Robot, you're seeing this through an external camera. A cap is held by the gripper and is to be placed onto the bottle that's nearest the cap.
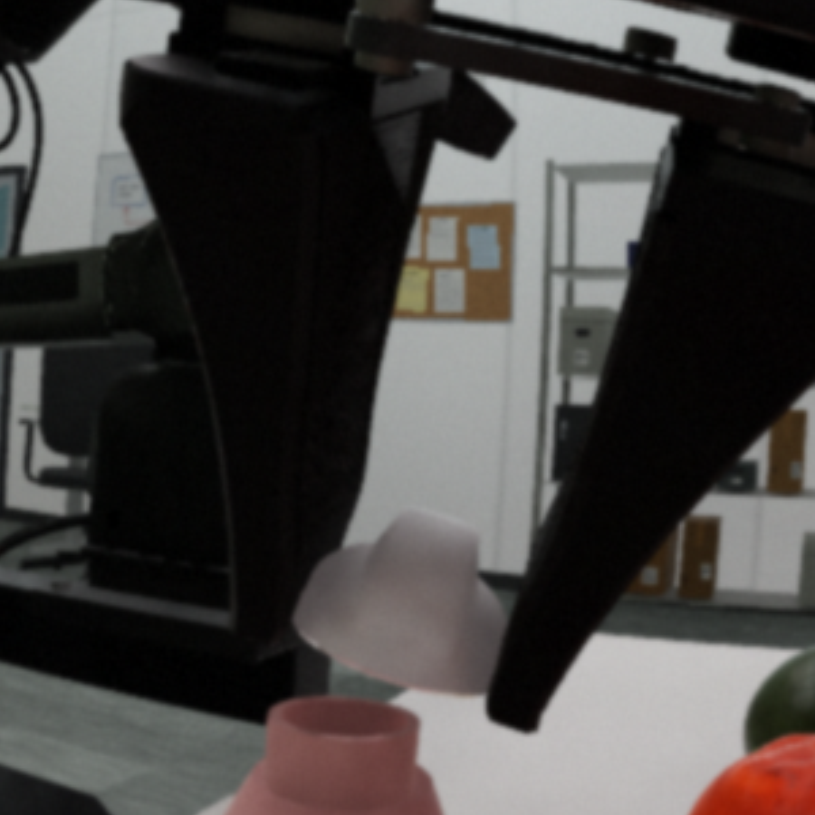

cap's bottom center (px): (391, 655)
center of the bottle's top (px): (344, 716)
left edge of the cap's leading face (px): (289, 620)
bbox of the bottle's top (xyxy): [268, 696, 420, 740]
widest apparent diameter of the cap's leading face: 216 px
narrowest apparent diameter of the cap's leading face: 51 px
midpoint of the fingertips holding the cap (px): (401, 639)
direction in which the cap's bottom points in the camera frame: [-0.32, 0.95, -0.02]
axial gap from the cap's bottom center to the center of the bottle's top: 6.6 mm
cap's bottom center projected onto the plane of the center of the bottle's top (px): (387, 703)

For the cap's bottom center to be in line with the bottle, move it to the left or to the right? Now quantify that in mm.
5.4 mm left

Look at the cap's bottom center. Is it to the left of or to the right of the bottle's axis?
right

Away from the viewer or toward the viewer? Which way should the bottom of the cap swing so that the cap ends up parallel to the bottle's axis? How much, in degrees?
1° toward

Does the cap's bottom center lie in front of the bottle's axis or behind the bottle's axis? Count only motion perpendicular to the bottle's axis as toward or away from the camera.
behind

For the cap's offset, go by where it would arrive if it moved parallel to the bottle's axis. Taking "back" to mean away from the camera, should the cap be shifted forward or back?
forward
